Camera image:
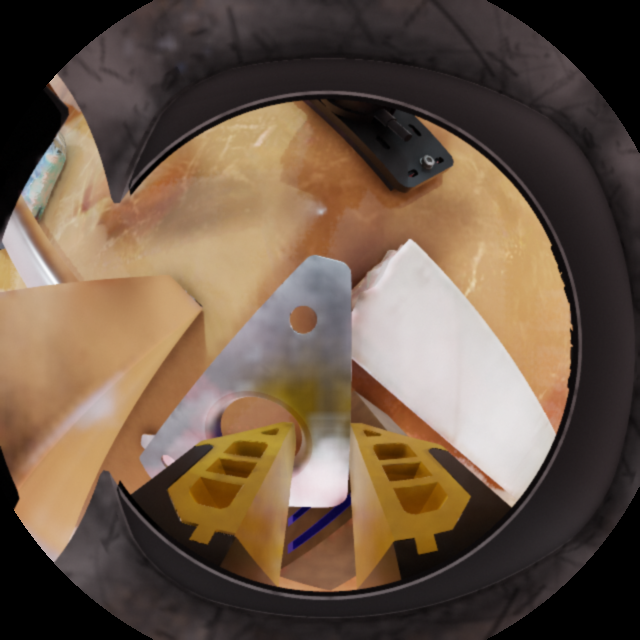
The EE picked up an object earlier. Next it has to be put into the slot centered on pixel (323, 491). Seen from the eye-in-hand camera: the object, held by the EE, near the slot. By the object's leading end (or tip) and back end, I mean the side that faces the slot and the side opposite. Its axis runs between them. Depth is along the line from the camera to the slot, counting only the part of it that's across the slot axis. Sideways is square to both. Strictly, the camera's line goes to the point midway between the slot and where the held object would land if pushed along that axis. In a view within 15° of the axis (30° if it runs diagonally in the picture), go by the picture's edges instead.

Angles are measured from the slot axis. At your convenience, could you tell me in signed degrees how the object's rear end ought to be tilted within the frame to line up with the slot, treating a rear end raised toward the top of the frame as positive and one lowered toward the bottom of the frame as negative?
-5°

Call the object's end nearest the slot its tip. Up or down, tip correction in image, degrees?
Up 5°

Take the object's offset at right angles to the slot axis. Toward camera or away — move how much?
24.8 mm away from the camera.

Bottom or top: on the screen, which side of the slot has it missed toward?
bottom

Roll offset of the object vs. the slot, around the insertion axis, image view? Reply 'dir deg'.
cw 8

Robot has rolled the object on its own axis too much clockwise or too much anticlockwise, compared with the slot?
clockwise
